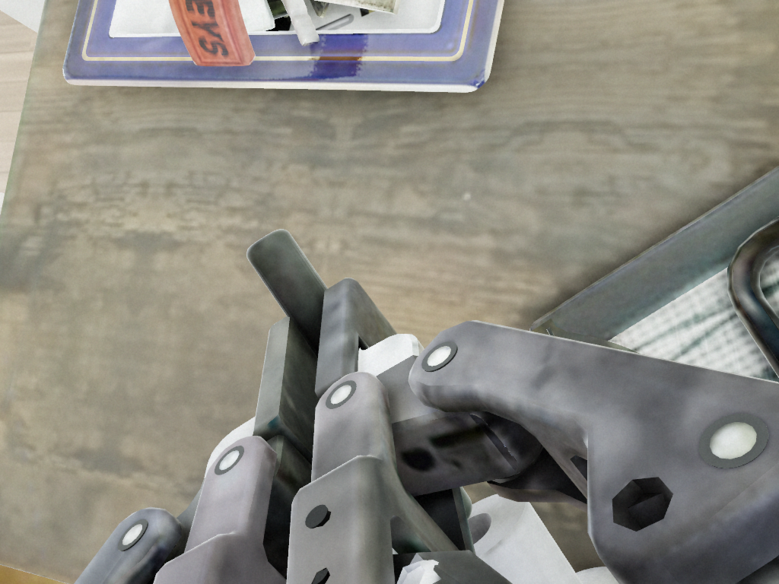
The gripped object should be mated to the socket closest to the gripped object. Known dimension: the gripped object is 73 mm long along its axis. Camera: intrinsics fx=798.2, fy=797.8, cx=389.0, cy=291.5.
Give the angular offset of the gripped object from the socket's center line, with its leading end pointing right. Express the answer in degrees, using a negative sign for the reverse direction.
1
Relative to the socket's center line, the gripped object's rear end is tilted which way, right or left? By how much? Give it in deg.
left, 1°
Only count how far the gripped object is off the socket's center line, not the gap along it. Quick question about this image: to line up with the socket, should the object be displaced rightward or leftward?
It should be displaced rightward.
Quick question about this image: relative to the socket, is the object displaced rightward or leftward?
It's displaced leftward.
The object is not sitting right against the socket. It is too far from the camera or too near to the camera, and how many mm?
Too far from the camera, by 2.4 mm.
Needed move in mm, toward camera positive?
2.4 mm
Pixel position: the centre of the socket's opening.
(468, 532)
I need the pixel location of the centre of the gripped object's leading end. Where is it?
(456, 521)
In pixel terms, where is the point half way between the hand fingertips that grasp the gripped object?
(337, 339)
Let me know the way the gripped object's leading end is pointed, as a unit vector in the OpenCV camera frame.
[0.56, 0.83, 0.05]
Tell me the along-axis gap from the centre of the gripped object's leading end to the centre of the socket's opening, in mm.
2.6 mm
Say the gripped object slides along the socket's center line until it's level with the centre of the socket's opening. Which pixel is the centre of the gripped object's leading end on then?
(462, 531)
